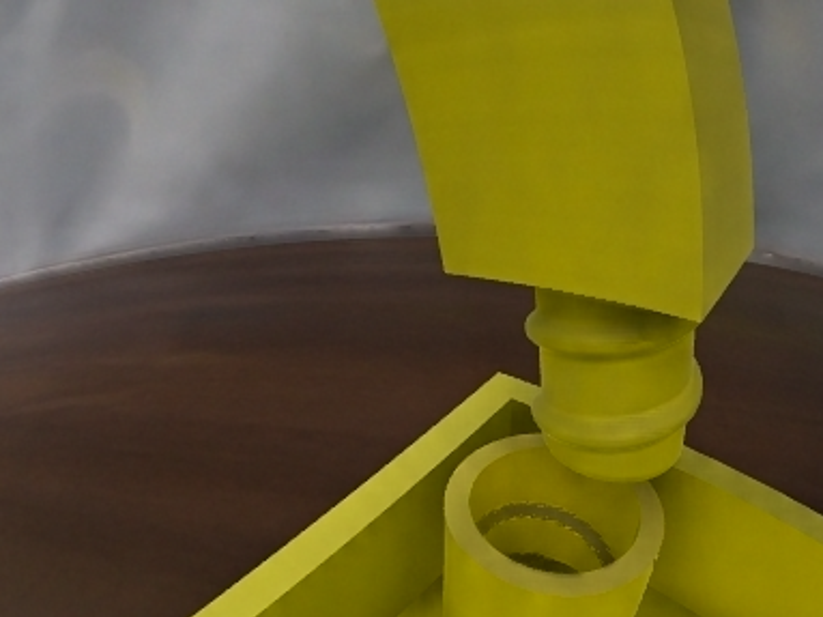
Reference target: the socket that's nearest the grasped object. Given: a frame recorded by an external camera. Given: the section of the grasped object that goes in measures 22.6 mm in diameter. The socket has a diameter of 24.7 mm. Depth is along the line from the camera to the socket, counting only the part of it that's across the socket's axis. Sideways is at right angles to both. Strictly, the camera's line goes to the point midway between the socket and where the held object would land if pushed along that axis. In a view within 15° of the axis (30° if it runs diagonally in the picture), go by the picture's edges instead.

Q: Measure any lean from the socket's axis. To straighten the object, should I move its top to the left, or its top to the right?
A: Top to the right

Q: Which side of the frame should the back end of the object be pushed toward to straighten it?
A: Right

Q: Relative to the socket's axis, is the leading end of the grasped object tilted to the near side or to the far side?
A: Near side

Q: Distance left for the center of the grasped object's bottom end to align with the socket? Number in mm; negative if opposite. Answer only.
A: 6

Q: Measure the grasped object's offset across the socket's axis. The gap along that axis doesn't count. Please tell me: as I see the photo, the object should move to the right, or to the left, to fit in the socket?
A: To the left

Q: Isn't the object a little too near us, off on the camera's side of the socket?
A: No

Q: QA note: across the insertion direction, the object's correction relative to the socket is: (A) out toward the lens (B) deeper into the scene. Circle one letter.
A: A

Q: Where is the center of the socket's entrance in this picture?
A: [556, 503]

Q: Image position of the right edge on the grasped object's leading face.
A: [682, 447]

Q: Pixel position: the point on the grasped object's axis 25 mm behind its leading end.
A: [613, 256]

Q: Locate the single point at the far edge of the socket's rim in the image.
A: [567, 449]

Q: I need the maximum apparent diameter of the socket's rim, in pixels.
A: 173

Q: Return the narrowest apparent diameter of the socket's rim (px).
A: 122

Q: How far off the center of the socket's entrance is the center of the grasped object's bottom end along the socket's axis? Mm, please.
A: 7 mm

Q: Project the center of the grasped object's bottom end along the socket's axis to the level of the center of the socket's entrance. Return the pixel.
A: [605, 477]

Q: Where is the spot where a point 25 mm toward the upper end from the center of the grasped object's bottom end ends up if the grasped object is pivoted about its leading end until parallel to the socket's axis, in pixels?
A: [629, 260]
